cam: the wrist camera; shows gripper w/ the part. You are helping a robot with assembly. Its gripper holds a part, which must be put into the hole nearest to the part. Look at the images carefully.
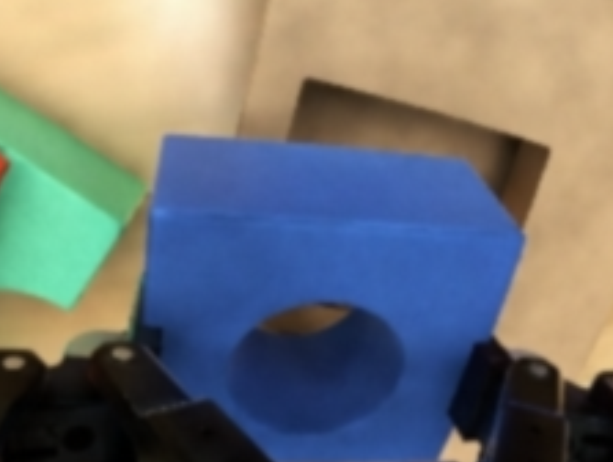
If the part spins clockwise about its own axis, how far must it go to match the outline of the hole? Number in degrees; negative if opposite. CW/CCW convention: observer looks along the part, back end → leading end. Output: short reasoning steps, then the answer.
Across its leading end, its midline runs from [153, 268] to [433, 284]
Matched to the hole, that would run from [155, 252] to [427, 299]
So it's rolled about 8° counterclockwise
=> 8
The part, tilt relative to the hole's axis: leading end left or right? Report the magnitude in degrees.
left, 3°
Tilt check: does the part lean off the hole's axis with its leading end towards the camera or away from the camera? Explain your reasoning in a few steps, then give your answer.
If it were straight, the part would be seen about 26° from end-on
It's seen about 35° from end-on
Its back end leans 35 - 26 = 9° away from the camera, so its leading end points towards the camera
=> towards
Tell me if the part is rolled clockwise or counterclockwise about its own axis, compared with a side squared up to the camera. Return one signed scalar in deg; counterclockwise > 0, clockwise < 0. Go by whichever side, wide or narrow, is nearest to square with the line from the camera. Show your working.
Across its leading end, its midline runs from [153, 268] to [433, 284]
Square to the camera, that would run from [158, 306] to [437, 246]
So it's rolled about 18° clockwise
=> -18
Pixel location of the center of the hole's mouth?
[394, 236]
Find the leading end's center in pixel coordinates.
[298, 277]
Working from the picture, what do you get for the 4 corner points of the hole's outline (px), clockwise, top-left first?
[301, 75], [552, 146], [463, 369], [235, 319]
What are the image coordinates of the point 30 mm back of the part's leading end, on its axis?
[313, 352]
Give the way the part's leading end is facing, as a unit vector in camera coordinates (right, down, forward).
[0.02, -0.45, 0.89]
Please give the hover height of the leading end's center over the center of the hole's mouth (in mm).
22.5 mm
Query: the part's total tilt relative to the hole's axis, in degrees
10°
